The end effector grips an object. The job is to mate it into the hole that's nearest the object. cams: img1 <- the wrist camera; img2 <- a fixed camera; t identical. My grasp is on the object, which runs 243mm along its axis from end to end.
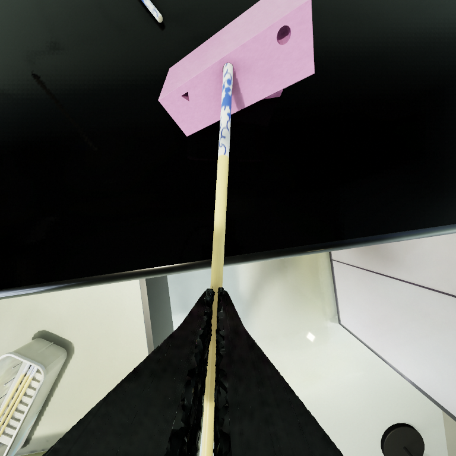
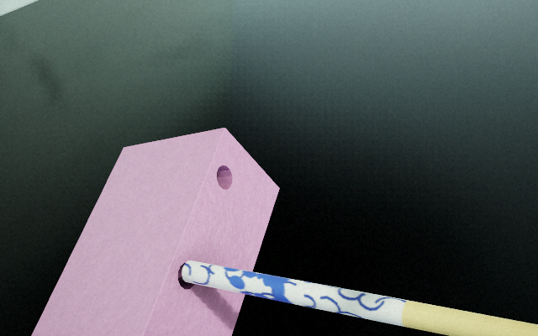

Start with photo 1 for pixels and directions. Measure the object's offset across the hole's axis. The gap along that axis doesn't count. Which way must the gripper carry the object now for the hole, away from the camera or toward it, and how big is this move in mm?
Away from the camera, 1.9 mm.

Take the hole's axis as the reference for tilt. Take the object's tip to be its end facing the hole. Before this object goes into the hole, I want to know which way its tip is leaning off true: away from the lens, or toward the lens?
Toward the lens
